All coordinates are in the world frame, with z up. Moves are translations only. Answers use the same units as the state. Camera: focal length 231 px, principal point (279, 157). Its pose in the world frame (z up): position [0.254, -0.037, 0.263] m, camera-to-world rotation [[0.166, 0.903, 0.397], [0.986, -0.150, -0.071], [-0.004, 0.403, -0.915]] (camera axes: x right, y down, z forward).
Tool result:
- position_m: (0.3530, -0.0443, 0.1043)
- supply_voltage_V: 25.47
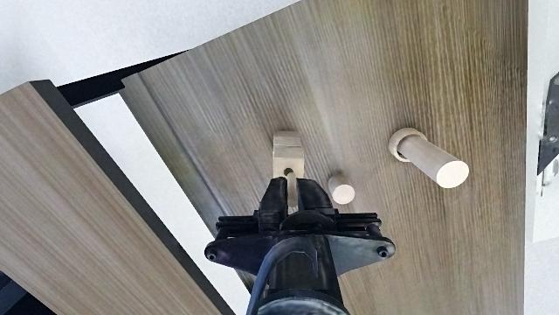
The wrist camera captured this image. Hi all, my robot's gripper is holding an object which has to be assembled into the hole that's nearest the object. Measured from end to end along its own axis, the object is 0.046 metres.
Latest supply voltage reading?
25.47 V

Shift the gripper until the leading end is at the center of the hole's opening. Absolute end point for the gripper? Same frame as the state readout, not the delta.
(0.3503, -0.0466, 0.1003)
